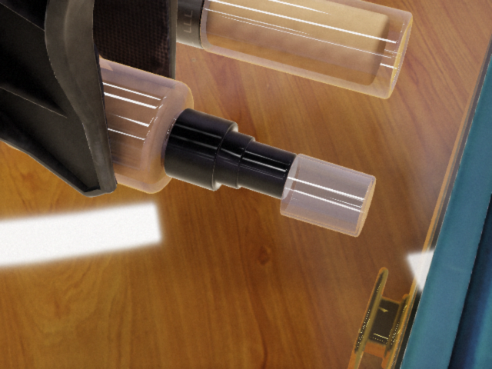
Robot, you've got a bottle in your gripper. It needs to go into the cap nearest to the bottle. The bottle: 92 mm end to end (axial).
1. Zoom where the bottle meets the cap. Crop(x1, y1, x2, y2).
crop(120, 60, 360, 300)
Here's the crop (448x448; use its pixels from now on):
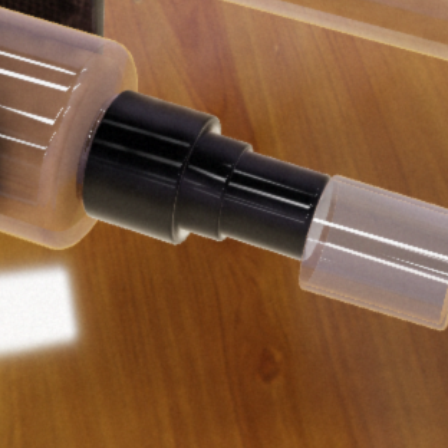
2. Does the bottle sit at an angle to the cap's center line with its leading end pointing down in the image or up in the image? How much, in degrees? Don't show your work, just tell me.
1° down
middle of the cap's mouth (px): (319,231)
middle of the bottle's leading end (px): (319,219)
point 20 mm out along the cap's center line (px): (205,197)
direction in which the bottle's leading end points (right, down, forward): [0.93, 0.30, -0.21]
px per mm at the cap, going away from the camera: 1.0
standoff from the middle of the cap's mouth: 0.9 mm
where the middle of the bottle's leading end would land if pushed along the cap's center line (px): (324,220)
